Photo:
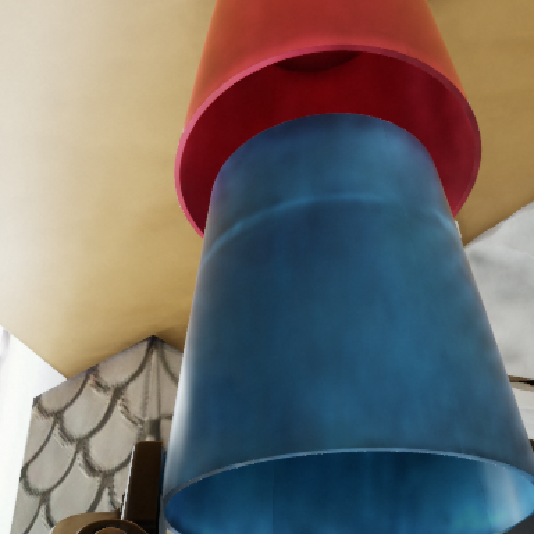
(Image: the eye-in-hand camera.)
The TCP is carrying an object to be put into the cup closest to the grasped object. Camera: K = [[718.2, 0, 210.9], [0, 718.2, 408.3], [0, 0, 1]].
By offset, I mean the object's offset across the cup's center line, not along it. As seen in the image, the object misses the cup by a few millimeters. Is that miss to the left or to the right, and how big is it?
To the left, 0.7 mm
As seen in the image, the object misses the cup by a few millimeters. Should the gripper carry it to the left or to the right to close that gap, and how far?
To the right, 0.7 mm
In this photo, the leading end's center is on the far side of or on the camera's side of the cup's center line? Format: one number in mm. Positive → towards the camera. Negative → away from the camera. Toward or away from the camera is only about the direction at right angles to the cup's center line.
-1.0
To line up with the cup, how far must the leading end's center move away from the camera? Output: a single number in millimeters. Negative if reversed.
-1.0
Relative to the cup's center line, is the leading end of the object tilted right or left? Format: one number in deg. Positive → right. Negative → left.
-1
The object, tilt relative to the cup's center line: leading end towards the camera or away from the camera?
Towards
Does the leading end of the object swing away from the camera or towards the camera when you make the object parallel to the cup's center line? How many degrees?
Away, 4°
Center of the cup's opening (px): (323,182)
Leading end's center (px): (321,199)
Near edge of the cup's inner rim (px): (316,51)
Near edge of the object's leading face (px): (317,111)
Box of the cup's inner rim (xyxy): [180, 50, 475, 275]
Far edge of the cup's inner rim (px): (328,274)
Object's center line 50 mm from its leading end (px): (334,373)
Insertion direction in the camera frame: [0.04, -0.88, 0.48]
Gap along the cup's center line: 4.8 mm
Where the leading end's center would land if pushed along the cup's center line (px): (321,185)
